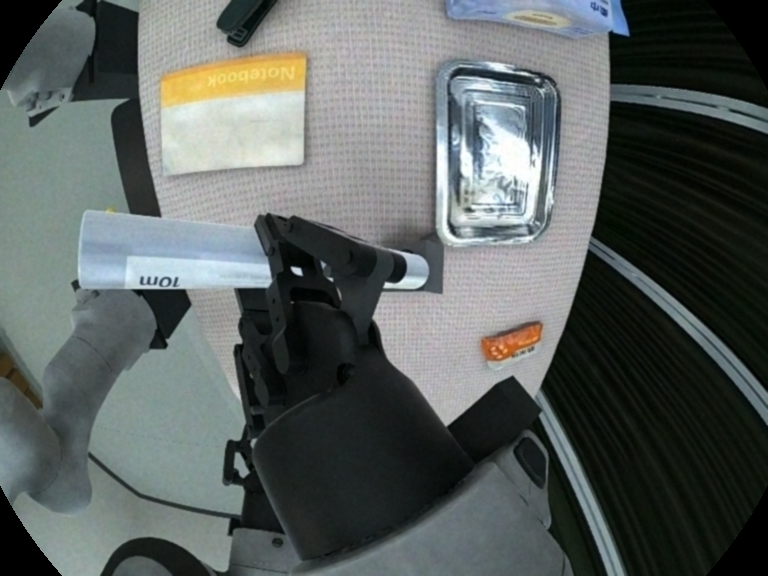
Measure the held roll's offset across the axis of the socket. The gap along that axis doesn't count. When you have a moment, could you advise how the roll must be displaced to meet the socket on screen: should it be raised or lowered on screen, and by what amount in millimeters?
Raised, 4.3 mm
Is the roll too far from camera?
No
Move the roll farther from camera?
Yes
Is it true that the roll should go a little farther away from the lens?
Yes
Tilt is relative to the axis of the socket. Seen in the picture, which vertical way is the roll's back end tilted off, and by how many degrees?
Down, 4°
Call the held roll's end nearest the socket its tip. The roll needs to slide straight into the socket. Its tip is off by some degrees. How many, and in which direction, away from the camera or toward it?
8 degrees, away from the camera.
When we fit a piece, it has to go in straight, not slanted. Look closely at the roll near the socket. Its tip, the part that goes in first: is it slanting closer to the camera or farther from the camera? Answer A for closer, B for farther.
B
